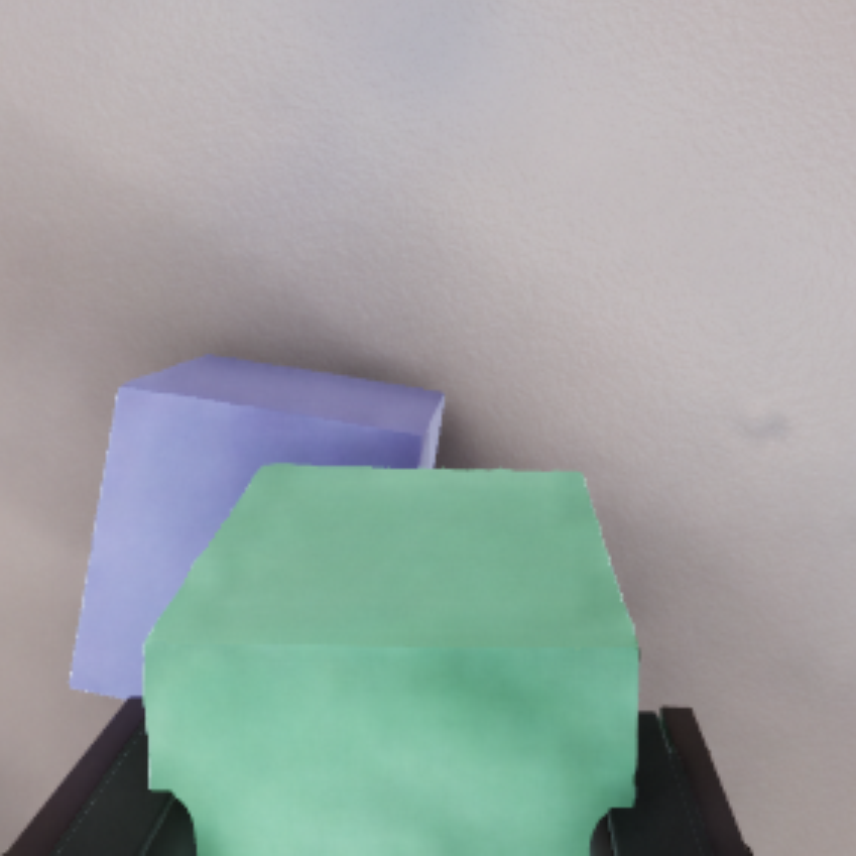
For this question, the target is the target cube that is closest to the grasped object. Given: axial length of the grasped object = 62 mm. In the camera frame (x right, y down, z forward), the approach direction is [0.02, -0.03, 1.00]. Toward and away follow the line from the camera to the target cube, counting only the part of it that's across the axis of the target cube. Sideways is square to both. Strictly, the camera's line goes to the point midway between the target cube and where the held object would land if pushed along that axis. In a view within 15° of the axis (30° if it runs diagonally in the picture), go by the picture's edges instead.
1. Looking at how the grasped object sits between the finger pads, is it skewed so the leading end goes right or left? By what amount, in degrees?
0°
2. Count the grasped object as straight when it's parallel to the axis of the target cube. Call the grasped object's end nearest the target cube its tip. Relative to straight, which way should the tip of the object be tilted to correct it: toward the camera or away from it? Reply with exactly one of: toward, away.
away
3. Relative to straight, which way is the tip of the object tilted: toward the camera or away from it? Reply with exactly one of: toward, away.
toward
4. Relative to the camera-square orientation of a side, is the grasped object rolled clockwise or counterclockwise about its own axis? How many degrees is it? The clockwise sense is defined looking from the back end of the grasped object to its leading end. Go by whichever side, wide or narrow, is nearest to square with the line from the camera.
counterclockwise, 6°
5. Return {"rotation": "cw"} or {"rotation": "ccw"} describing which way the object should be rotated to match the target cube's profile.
{"rotation": "cw"}
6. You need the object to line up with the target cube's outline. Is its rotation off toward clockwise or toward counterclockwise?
It's off toward counterclockwise.
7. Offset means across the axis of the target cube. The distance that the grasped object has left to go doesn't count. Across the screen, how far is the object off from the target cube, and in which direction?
33.7 mm to the right
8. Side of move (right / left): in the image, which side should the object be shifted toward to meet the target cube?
Left
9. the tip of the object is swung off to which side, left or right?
left
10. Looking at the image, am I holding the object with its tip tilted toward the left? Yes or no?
Yes
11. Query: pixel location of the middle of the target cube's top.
[244, 564]
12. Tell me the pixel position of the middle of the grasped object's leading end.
[421, 618]
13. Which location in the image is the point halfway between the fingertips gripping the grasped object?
[410, 750]
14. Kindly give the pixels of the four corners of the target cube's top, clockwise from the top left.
[115, 380], [427, 434], [373, 747], [65, 691]
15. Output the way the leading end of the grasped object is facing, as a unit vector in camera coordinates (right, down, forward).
[0.00, -0.18, 0.98]
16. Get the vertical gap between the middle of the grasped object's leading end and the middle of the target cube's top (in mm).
6.7 mm
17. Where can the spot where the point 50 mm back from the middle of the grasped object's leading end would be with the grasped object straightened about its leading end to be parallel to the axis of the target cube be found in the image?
[392, 751]
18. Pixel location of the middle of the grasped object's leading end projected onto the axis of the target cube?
[235, 575]
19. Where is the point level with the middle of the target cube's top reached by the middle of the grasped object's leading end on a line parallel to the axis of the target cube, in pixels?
[424, 606]
